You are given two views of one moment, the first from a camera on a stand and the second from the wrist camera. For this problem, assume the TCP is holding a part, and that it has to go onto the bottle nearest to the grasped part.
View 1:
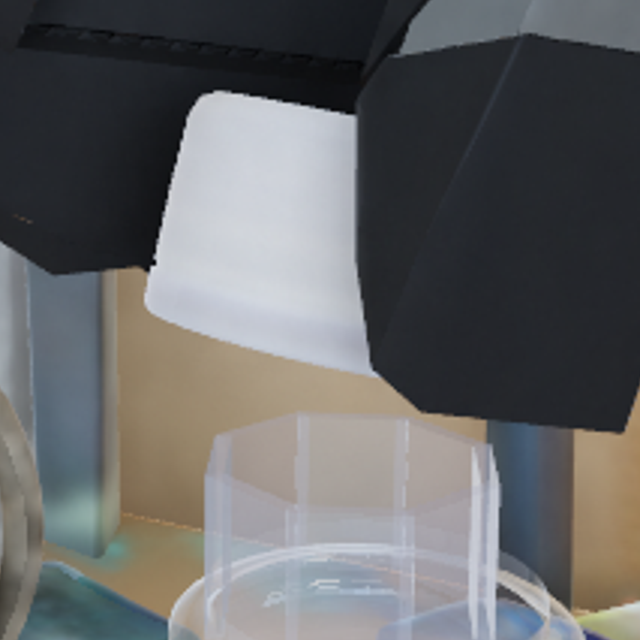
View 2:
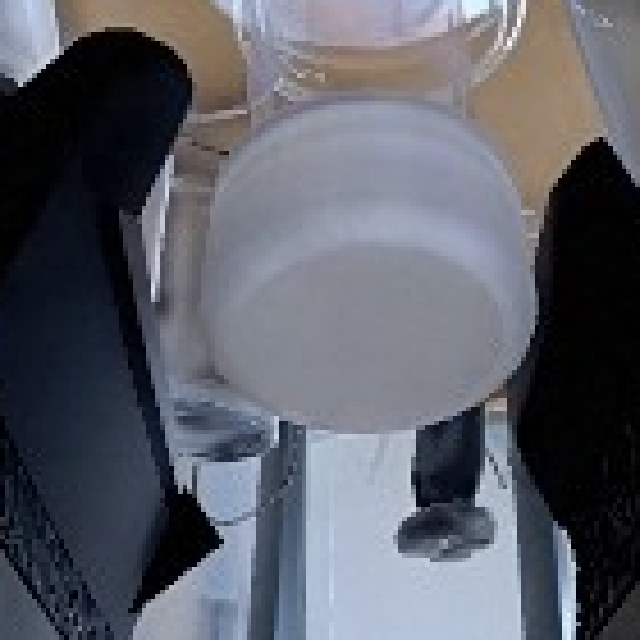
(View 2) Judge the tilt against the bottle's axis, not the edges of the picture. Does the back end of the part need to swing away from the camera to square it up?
Yes

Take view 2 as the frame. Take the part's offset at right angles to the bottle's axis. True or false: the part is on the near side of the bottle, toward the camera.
False
